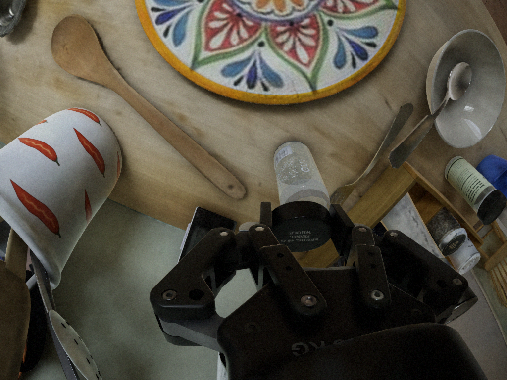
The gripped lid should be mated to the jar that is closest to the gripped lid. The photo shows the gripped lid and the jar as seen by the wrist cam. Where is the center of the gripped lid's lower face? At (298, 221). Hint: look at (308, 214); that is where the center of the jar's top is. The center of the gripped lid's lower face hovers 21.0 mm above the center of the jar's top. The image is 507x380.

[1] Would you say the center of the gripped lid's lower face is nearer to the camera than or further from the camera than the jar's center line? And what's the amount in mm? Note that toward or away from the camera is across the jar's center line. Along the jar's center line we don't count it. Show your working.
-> Leading end at (298, 221), jar at (308, 214)
Gap along the axis ≈ 21.0 mm
Pushed straight on, it lands at (294, 203)
Its miss has a component of 14.1 px nearer to the camera
Scale that way ≈ 0.9 px/mm
Offset = 14.1 / 0.9 = 15.7 mm
=> 15.7 mm nearer

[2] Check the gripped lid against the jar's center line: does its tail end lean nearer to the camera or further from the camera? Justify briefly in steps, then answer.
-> Leading end at (298, 221)
10 mm back along its center line: (299, 233)
If it were straight, that would be at (300, 231)
The difference has a component of 1.5 px further from the camera
At about 0.95 px/mm, that's 1.5 / 0.95 = 1.6 mm
Its tail end leans asin(1.6 / 10) = 9° that way, so its leading end points nearer to the camera
=> Further

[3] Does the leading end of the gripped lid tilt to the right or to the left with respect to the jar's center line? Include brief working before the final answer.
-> Leading end at (298, 221)
10 mm back along its center line: (299, 233)
If it were straight, that would be at (300, 231)
The difference has a component of 1.5 px to the left
At about 1.42 px/mm, that's 1.5 / 1.42 = 1.1 mm
Its tail end leans asin(1.1 / 10) = 6° that way, so its leading end points to the right
=> Right
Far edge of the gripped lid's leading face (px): (303, 237)
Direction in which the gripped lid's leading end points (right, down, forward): [0.05, -0.73, 0.68]
